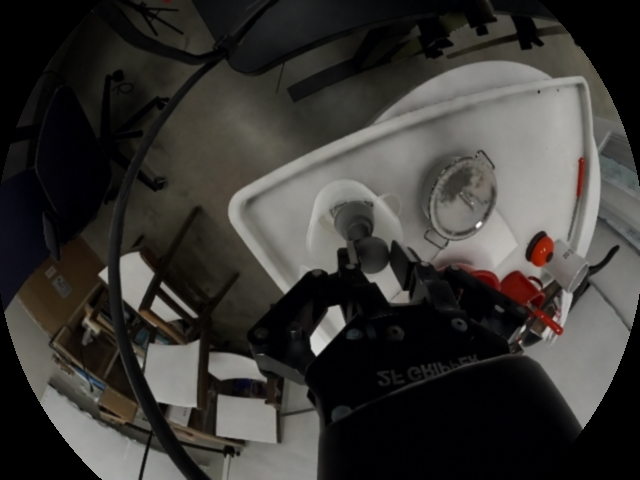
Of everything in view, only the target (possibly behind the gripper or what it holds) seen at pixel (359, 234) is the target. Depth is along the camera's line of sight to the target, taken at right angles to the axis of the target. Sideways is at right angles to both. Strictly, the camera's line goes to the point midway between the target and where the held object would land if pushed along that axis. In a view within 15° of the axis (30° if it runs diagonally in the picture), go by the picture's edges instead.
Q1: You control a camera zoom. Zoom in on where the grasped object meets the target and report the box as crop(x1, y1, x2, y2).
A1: crop(310, 180, 410, 280)
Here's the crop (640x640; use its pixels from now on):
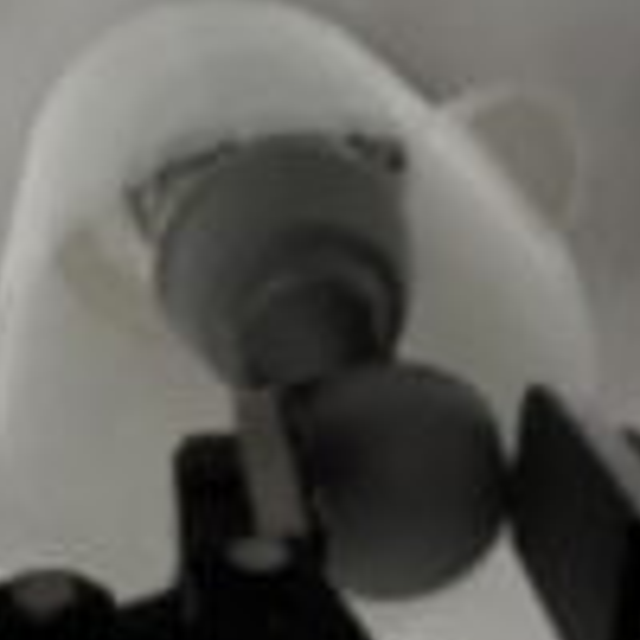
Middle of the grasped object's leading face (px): (388, 473)
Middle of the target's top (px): (314, 346)
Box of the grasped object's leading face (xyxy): [269, 362, 504, 577]
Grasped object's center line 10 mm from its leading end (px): (404, 511)
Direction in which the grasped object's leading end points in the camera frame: [0.02, -0.39, 0.92]
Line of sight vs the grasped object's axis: 29°
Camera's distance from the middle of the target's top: 19.6 cm
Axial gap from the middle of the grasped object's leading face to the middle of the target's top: 25.2 mm
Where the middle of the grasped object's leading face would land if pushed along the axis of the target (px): (349, 373)
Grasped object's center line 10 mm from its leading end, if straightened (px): (406, 520)
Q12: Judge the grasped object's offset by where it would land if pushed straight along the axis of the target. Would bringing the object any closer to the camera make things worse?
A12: No
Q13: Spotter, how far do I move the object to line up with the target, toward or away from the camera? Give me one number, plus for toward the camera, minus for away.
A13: +6.1 mm
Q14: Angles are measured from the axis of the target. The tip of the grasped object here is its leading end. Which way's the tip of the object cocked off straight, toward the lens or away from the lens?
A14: Away
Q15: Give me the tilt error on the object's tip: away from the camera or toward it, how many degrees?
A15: Away from the camera, 8°
